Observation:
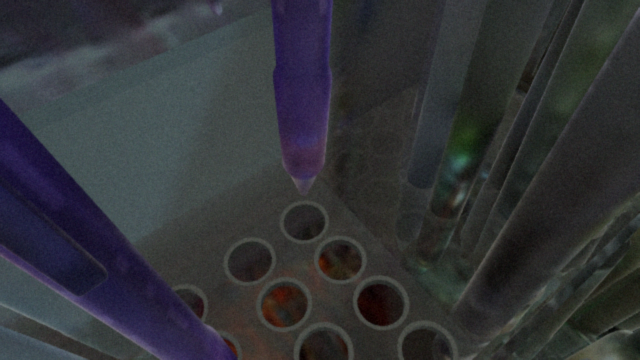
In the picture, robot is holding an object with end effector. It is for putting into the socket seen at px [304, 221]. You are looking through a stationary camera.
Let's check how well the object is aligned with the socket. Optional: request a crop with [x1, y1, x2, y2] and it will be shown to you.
[250, 130, 410, 290]
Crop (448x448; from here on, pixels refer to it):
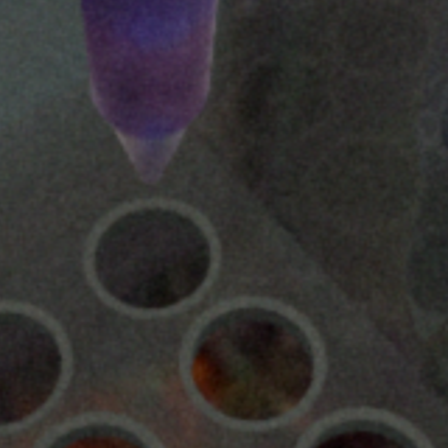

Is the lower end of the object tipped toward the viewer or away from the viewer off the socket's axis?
Away

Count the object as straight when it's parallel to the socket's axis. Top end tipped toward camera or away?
toward

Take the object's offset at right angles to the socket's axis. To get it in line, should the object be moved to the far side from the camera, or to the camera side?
To the camera side, 5.9 mm.

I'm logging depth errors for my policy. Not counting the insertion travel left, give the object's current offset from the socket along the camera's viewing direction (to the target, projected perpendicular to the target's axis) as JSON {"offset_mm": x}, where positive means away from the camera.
{"offset_mm": 5.9}

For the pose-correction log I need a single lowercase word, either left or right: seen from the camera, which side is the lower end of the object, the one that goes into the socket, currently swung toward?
left

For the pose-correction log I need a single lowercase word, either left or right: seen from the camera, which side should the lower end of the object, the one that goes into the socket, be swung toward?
right
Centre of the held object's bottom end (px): (150, 180)
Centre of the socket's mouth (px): (152, 255)
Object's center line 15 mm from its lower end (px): (149, 93)
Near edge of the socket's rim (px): (157, 307)
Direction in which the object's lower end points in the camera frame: [-0.03, 0.54, 0.84]
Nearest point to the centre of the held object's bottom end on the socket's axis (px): (149, 232)
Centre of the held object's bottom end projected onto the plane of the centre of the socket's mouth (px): (153, 204)
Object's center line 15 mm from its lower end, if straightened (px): (141, 85)
